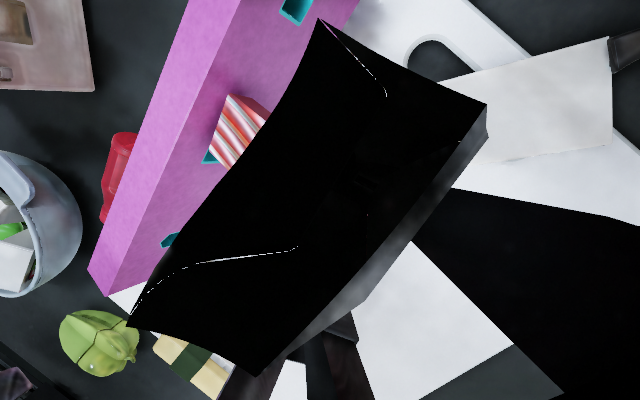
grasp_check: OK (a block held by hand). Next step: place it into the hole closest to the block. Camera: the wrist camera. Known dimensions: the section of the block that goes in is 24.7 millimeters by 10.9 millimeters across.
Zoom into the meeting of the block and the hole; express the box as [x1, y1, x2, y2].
[130, 20, 300, 190]
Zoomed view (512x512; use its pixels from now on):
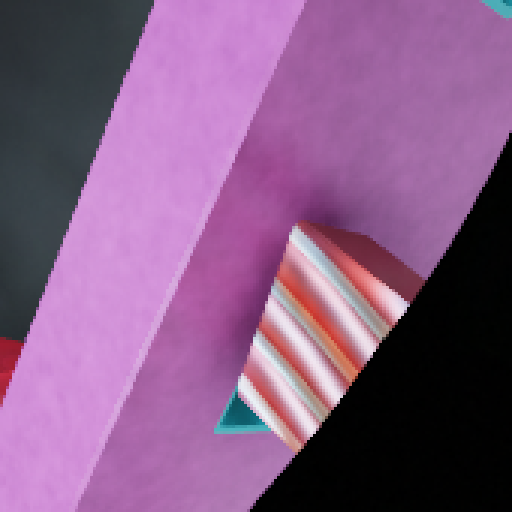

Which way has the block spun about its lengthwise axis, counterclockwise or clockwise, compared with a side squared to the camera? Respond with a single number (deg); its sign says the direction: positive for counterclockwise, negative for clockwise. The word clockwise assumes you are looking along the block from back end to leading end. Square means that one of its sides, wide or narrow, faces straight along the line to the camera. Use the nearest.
27

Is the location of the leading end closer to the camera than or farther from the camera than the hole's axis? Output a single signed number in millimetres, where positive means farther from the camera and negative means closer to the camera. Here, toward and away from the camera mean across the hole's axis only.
-8.9

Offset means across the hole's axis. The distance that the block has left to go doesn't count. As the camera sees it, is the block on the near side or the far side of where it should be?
the near side

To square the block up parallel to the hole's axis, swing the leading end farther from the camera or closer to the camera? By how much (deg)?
9 deg closer

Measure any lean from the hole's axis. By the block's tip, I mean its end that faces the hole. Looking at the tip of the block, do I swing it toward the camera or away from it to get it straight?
Toward
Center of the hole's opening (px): (289, 354)
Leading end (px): (298, 312)
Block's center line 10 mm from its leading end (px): (344, 352)
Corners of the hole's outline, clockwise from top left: (298, 272), (360, 282), (282, 424), (218, 426)
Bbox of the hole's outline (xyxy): [218, 272, 360, 426]
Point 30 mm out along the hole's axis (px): (427, 500)
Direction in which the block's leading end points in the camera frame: [-0.69, -0.60, 0.40]
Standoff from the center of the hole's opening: 2.5 mm
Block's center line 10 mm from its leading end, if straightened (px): (346, 361)
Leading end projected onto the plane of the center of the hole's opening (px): (286, 300)
